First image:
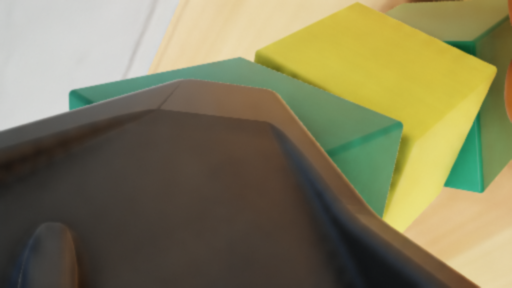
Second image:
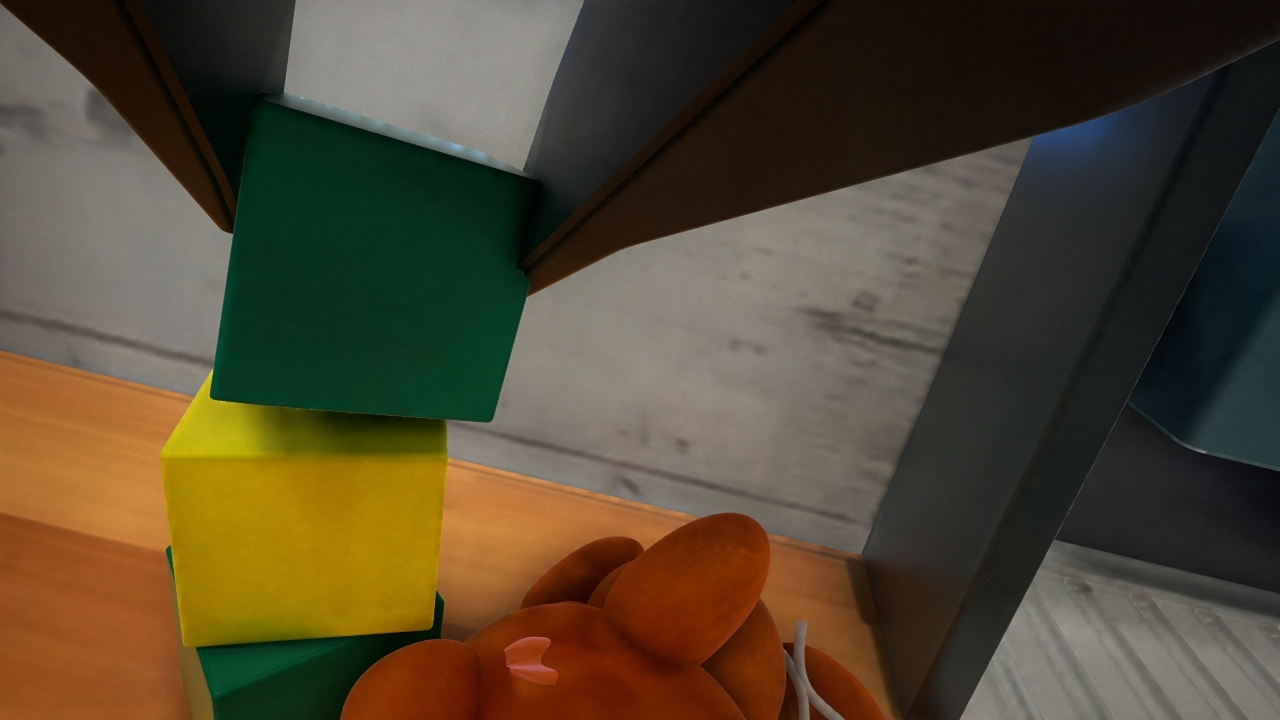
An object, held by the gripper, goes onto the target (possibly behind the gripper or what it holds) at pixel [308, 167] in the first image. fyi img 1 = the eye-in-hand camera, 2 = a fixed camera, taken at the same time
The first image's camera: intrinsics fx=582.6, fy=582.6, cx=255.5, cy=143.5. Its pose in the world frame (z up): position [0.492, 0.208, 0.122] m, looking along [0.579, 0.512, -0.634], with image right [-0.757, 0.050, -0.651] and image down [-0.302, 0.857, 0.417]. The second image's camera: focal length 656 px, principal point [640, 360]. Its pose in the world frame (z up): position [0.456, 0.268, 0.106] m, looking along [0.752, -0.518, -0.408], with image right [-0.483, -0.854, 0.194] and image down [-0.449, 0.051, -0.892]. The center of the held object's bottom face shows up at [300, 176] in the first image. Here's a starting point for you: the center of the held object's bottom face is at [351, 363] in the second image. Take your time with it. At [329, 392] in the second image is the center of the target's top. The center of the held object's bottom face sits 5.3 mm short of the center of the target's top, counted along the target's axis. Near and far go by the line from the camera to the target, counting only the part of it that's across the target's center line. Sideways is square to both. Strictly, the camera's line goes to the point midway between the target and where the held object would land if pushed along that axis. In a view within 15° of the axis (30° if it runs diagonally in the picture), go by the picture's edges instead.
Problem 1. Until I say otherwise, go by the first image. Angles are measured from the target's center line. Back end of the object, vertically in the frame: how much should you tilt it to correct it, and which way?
10°, down
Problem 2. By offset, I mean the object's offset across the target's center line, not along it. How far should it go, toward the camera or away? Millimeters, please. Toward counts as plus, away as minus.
-3.3 mm
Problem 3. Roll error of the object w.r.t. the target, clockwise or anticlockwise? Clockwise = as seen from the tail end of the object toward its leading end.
anticlockwise
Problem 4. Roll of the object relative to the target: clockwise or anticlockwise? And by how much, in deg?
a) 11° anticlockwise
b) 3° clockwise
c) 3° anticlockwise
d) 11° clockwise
a
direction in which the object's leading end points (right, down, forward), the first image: [0.70, -0.24, 0.67]
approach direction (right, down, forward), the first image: [0.65, -0.42, 0.63]
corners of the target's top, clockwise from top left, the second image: [228, 338], [446, 351], [449, 456], [154, 453]
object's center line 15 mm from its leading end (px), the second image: [375, 249]
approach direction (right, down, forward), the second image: [-0.19, 0.89, 0.41]
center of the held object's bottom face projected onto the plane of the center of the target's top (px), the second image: [350, 400]
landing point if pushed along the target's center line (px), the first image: [321, 160]
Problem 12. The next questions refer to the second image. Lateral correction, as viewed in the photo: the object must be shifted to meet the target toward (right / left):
Left
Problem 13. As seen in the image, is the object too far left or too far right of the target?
Too far right
